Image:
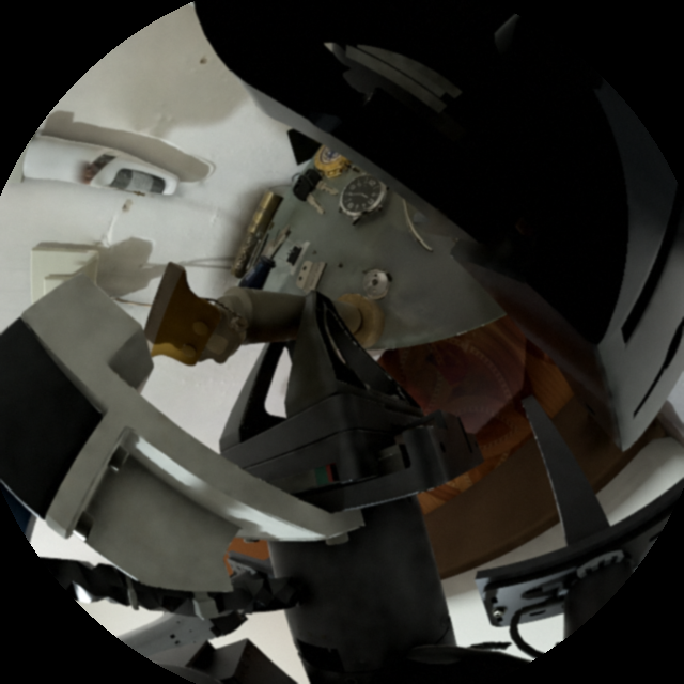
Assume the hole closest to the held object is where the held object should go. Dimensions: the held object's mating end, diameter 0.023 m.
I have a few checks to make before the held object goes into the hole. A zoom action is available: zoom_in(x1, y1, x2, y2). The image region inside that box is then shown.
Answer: zoom_in(240, 250, 400, 410)
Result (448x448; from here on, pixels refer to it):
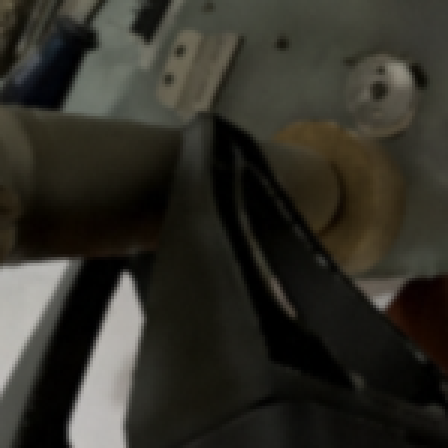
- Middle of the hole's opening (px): (305, 197)
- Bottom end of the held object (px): (306, 192)
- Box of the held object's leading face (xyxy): [274, 155, 341, 229]
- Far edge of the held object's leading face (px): (274, 187)
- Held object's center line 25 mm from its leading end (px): (260, 190)
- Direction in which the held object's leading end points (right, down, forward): [0.45, -0.07, 0.89]
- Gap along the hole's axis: 2.3 mm
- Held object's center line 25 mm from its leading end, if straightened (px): (249, 182)
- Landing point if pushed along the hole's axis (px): (311, 193)
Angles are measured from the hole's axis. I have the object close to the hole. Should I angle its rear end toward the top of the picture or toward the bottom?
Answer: Top
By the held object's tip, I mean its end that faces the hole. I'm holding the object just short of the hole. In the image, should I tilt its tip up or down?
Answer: Down
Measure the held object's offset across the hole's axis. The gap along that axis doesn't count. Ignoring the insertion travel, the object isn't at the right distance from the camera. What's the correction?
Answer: Move it farther from the camera.
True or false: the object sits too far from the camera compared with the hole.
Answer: False
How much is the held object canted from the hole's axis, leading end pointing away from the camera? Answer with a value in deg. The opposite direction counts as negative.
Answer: 8
